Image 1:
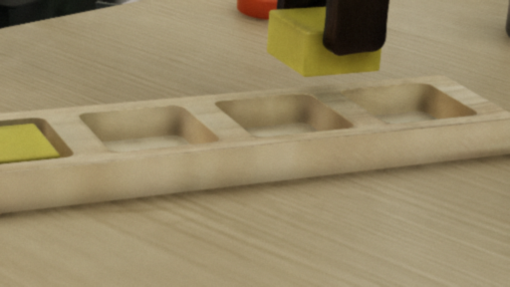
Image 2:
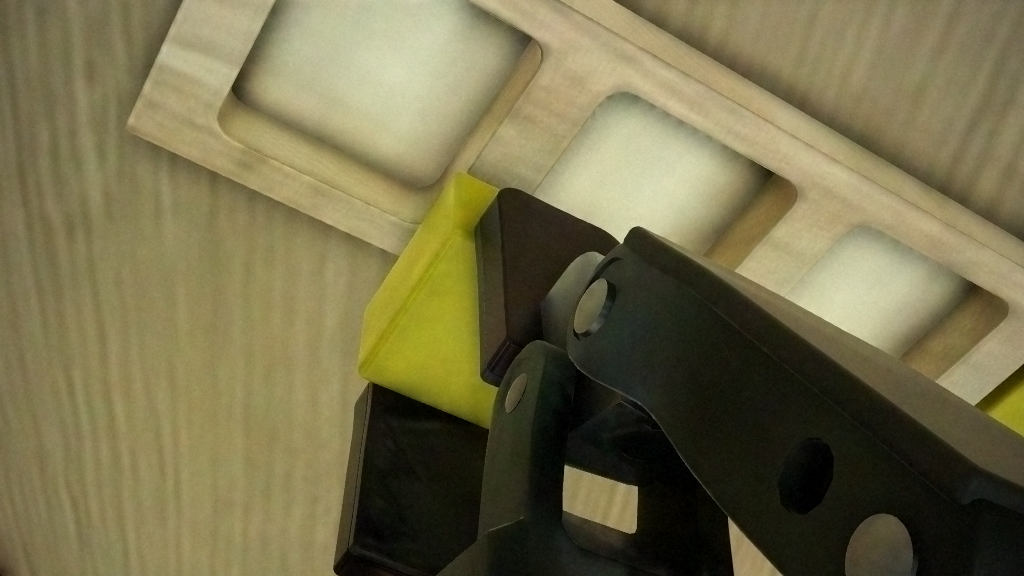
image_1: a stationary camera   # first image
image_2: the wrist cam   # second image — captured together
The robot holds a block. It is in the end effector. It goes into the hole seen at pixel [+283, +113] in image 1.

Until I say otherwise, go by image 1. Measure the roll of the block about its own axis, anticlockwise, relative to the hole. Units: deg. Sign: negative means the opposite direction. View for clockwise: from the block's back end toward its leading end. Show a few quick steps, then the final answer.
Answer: Across its leading end, its midline runs from [284, 65] to [359, 59]
Matched to the hole, that would run from [283, 65] to [359, 59]
So it's rolled about 1° anticlockwise
=> 1

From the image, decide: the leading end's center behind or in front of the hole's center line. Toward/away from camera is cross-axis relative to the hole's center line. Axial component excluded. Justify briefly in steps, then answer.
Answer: Image 1: leading end at [322, 62], hole at [283, 113]
Image 2: leading end at [493, 280], hole at [643, 225]
Let g be the gap along the axis, d the offset away from image 1's camera, and s the offset to the right in image 1
s ≈ 12.7 mm
In image 1 it looks 19.8 mm out along the axis: 0.95 g + 0.32 d = 19.8
In image 2 it looks -25.3 mm across the axis (right is positive): -0.95 d - 0.3 s = -25.3
Solving: g = 13.2 mm, d = 22.6 mm
=> Behind

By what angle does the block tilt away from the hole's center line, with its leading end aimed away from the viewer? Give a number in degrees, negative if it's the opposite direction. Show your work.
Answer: If it were straight, the block would be seen about 73° from end-on
It's seen about 74° from end-on
Its back end leans 74 - 73 = 1° away from the viewer, so its leading end points toward the viewer
=> -1

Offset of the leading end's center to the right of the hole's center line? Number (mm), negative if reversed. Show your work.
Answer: Leading end at [322, 62], hole at [283, 113]
Gap along the axis ≈ 13.2 mm
Pushed straight in, it lands at [319, 96]
Its miss has a component of 35.1 px to the right
Scale that way ≈ 2.77 px/mm
Offset = 35.1 / 2.77 = 12.7 mm
=> 12.7

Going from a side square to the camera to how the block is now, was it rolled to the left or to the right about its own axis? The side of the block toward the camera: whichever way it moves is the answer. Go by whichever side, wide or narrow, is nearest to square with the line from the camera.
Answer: Right
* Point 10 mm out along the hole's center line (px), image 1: [285, 87]
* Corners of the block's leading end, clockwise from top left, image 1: [265, 52], [339, 47], [380, 71], [303, 78]
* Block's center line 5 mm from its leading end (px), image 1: [323, 49]
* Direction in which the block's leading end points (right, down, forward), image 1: [-0.06, 0.94, 0.34]
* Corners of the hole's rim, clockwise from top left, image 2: [615, 83], [807, 191], [666, 345], [485, 259]
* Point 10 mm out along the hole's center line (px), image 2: [650, 260]
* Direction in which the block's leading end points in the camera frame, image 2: [-0.02, -0.61, 0.79]
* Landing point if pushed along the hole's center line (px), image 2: [492, 233]
